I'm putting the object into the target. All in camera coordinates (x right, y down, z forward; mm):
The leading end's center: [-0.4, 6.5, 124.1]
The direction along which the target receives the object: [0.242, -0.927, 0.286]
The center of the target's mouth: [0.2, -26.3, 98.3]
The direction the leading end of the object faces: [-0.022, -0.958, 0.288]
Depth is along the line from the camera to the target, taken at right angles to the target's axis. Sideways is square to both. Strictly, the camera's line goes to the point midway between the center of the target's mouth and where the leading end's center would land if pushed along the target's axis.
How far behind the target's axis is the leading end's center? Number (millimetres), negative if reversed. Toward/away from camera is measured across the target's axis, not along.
33.7
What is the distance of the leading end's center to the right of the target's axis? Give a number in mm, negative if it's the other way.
8.5
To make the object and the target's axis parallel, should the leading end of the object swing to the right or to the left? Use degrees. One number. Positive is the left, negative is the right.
-15
